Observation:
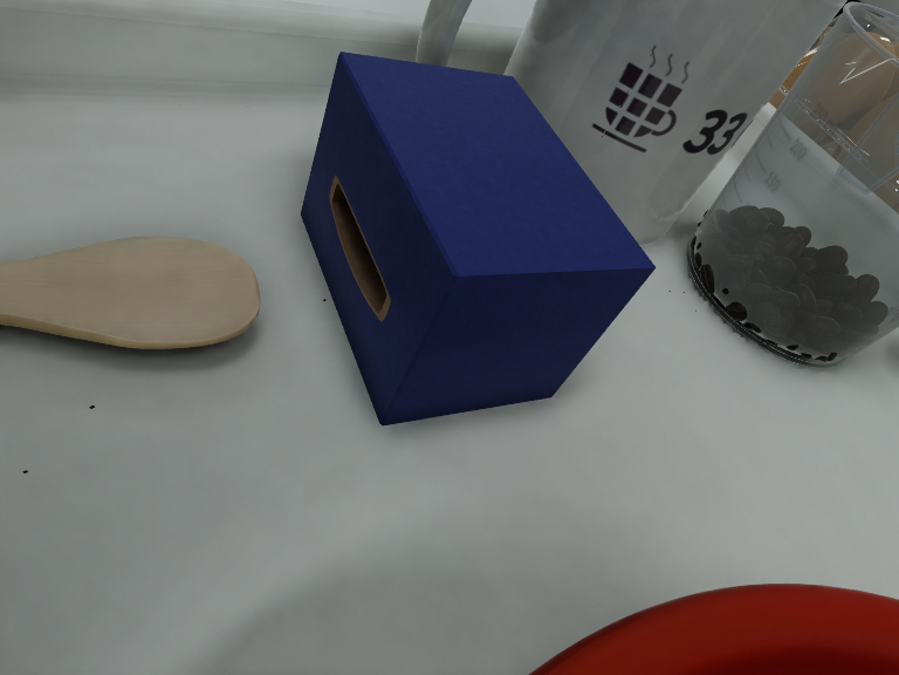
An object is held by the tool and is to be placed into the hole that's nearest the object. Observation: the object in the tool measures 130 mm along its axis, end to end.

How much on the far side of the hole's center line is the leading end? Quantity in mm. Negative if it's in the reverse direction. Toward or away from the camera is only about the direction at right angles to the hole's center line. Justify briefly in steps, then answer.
Leading end at [259, 291], hole at [355, 249]
Gap along the axis ≈ 19.7 mm
Pushed straight in, it lands at [344, 287]
Its miss has a component of 13.4 px to the far side
Scale that way ≈ 1.65 px/mm
Offset = 13.4 / 1.65 = 8.1 mm
So: 8.1
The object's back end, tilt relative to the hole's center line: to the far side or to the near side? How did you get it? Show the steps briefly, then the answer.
If it were straight, the object would be seen about 76° from end-on
It's seen about 81° from end-on
Its back end leans 81 - 76 = 5° to the far side, so its leading end points to the near side
So: Far side
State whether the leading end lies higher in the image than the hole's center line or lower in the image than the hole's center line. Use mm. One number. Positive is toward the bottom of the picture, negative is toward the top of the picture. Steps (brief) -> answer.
Leading end at [259, 291], hole at [355, 249]
Gap along the axis ≈ 19.7 mm
Pushed straight in, it lands at [344, 287]
Its miss has a component of 37.0 px toward the bottom of the picture
Scale that way ≈ 4.42 px/mm
Offset = 37.0 / 4.42 = 8.4 mm
So: 8.4
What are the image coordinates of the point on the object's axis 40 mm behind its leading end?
[44, 293]
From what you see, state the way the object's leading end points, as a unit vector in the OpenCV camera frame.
[0.90, -0.04, 0.43]
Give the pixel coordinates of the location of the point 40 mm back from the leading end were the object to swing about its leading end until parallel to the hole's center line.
[43, 301]
